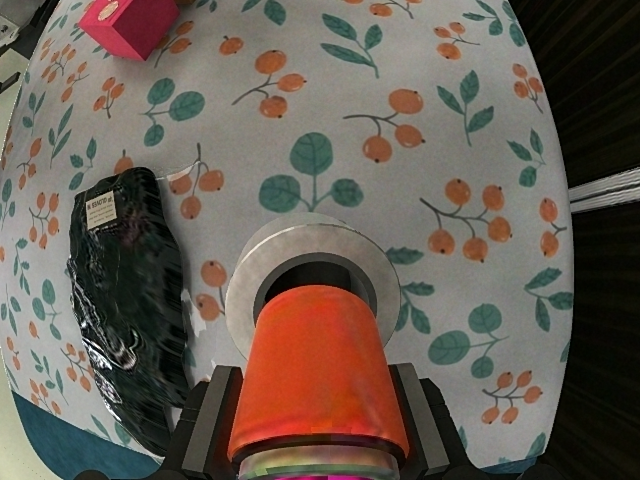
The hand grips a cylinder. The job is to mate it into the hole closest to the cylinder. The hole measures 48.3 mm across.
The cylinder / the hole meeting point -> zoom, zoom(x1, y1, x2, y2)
zoom(170, 160, 490, 480)
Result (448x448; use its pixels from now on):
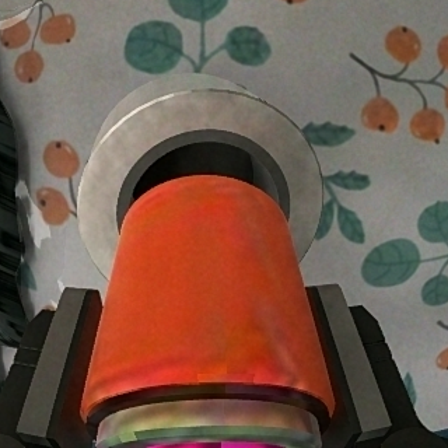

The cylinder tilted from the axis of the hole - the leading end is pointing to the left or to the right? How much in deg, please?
11° right

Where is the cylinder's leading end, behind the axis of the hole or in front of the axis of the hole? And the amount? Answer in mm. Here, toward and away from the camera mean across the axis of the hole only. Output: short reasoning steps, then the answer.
Leading end at (205, 243), hole at (205, 216)
Gap along the axis ≈ 20.9 mm
Pushed straight in, it lands at (194, 209)
Its miss has a component of 10.4 px toward the viewer
Scale that way ≈ 2.88 px/mm
Offset = 10.4 / 2.88 = 3.6 mm
Answer: 3.6 mm in front

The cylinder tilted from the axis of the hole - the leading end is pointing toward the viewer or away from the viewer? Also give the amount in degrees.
11° toward

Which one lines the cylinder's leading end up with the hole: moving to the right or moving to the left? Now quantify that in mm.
2.6 mm right

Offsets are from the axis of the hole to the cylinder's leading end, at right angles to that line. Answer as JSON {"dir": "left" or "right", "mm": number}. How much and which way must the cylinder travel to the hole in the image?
{"dir": "right", "mm": 2.6}
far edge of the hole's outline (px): (226, 276)
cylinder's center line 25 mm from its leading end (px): (207, 321)
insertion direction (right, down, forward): [-0.16, -0.20, 0.97]
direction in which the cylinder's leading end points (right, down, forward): [-0.03, -0.43, 0.90]
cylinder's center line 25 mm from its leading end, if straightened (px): (224, 300)
